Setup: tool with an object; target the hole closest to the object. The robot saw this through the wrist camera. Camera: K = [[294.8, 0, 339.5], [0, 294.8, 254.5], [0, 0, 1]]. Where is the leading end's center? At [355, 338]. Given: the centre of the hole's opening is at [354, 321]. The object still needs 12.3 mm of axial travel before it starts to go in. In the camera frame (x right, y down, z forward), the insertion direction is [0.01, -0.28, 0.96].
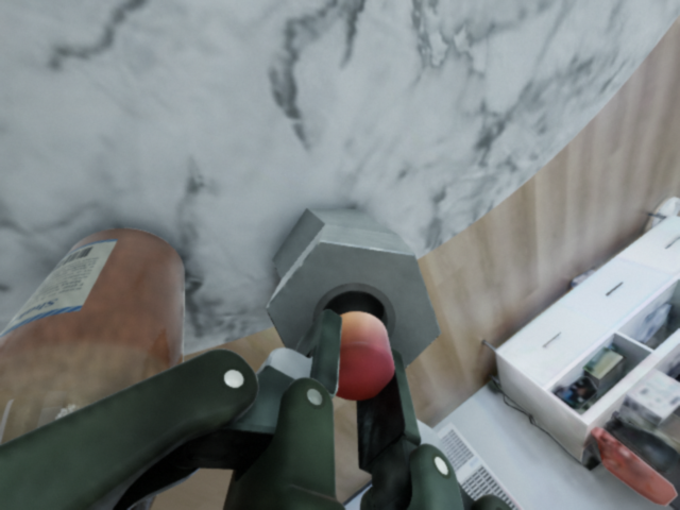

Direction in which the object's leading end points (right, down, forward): [0.01, -0.35, 0.93]
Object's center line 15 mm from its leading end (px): [356, 365]
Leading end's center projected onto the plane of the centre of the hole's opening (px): [354, 322]
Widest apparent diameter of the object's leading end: 64 px
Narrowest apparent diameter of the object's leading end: 53 px
